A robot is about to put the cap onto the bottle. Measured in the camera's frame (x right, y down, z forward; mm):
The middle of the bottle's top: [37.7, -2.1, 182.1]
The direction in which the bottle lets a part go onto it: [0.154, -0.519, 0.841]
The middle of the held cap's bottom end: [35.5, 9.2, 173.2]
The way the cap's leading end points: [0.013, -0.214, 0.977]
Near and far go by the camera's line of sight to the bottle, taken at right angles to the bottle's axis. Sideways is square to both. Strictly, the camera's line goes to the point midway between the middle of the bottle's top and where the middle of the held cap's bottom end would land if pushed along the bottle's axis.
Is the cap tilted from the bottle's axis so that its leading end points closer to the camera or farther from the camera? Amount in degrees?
18 degrees farther

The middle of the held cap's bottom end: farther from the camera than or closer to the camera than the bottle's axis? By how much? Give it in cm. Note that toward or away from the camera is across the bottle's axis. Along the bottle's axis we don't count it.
0.49 cm farther

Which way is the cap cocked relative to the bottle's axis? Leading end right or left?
Left

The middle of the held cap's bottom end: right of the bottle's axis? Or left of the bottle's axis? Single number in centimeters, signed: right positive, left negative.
-0.07
